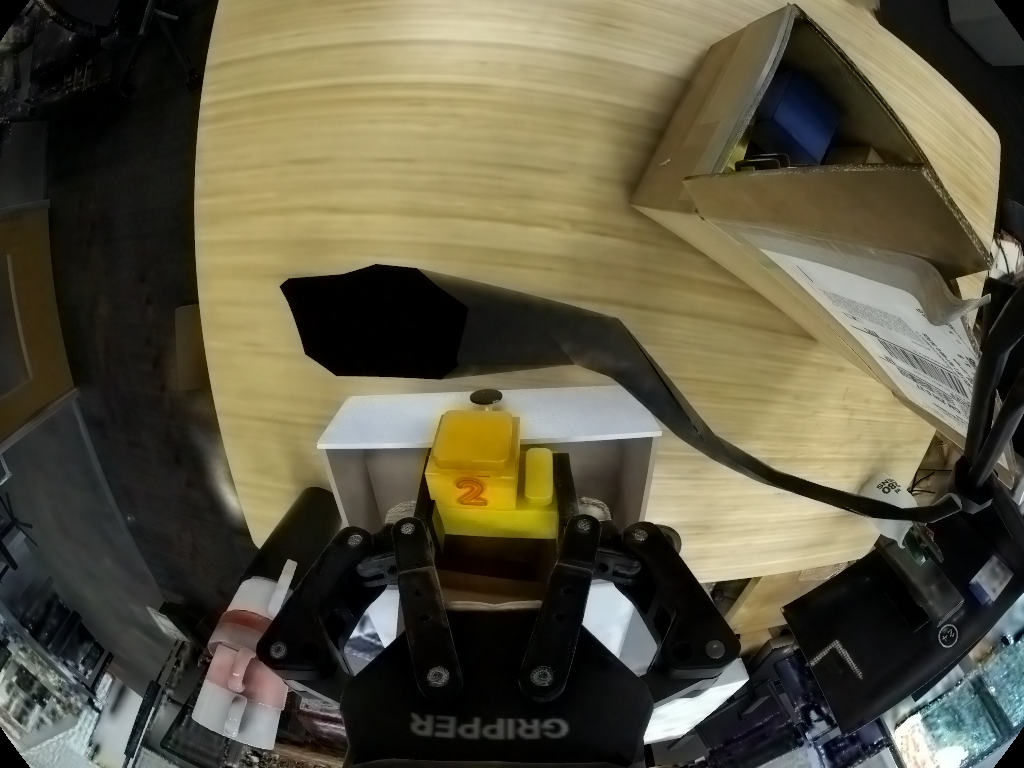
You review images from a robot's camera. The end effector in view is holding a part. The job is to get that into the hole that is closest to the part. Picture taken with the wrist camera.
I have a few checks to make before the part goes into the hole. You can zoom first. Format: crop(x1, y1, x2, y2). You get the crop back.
crop(350, 390, 600, 640)
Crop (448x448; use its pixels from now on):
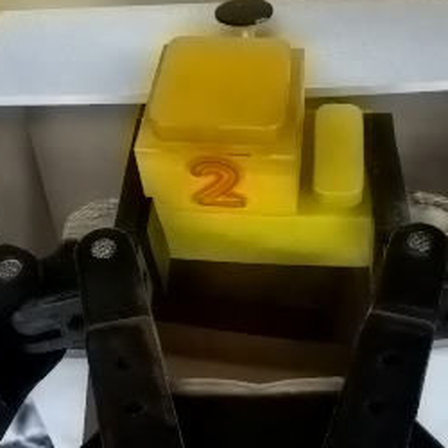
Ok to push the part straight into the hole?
Not yet. Swing the part's back end 12° right and 15° away from the camera, pivoting on its leading end. Turn it 4° counterclockwise, as seen from its back end. Shift the part 2.5 mm right and 9.8 mm towards the camera. Then push it straight in.
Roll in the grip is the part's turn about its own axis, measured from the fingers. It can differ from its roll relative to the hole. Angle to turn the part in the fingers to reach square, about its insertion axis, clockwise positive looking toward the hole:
-4°
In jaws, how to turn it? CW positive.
-4°
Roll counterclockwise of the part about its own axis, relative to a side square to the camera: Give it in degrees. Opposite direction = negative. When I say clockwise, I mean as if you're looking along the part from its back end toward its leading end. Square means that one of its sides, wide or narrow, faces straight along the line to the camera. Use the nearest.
-7
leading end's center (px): (269, 209)
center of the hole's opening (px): (258, 282)
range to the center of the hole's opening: 18.7 cm
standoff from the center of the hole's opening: 15.0 mm
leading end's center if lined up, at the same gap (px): (271, 238)
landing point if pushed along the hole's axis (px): (256, 252)
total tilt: 19°
